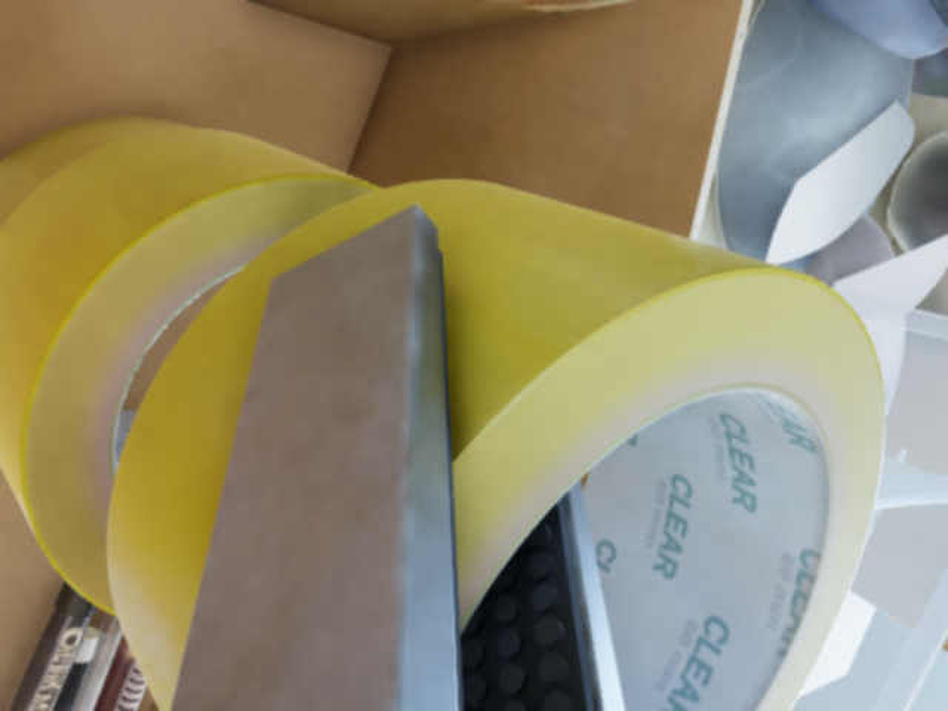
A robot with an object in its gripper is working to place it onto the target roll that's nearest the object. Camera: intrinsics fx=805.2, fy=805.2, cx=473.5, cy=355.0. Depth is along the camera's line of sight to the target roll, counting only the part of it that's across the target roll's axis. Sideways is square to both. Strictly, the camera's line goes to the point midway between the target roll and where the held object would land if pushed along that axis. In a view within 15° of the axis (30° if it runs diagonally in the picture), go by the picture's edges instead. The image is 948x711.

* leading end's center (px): (421, 477)
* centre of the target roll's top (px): (295, 420)
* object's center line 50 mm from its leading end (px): (602, 623)
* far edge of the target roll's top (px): (419, 520)
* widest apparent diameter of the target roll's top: 514 px
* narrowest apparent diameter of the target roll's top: 401 px
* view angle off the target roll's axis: 39°
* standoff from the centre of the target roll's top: 48.9 mm
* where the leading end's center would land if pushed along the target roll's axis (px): (302, 382)
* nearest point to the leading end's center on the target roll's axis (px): (411, 522)
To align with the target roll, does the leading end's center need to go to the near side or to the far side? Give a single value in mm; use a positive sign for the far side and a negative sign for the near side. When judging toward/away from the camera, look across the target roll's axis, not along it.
6.1
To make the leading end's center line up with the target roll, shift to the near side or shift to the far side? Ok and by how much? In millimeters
far side, 6.1 mm
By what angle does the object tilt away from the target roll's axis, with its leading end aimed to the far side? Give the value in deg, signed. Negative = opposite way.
3
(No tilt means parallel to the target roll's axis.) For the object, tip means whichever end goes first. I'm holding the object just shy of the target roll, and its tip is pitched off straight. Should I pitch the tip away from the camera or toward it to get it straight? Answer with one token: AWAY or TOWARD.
TOWARD
